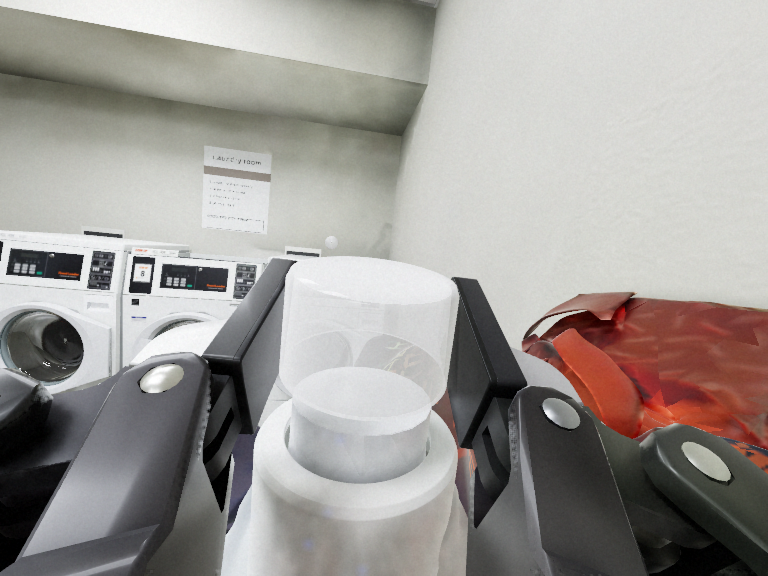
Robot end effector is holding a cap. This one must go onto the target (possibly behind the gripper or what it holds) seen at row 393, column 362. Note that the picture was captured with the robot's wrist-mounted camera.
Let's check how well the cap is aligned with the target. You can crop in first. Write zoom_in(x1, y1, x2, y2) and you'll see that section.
zoom_in(180, 246, 510, 576)
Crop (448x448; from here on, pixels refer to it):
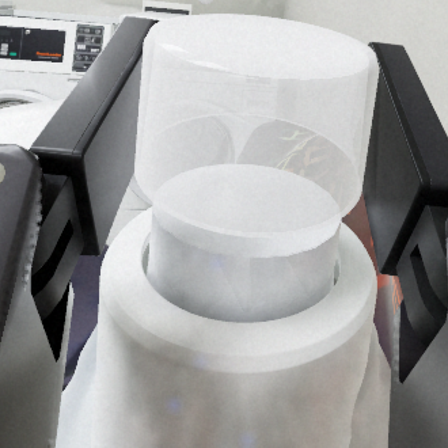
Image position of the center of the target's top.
[248, 200]
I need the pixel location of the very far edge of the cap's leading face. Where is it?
[256, 115]
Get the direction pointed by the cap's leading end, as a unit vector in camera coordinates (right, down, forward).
[-0.12, 0.96, 0.26]
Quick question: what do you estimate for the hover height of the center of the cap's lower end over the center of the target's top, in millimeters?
10.4 mm
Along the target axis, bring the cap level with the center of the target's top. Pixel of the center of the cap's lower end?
[246, 207]
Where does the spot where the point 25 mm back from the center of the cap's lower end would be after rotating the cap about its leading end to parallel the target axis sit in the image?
[263, 40]
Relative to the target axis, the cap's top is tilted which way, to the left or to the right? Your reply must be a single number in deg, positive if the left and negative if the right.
-1
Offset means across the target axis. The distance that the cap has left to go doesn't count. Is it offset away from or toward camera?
Toward
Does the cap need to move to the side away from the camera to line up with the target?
Yes
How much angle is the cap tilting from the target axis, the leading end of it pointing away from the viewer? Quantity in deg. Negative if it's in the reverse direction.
8
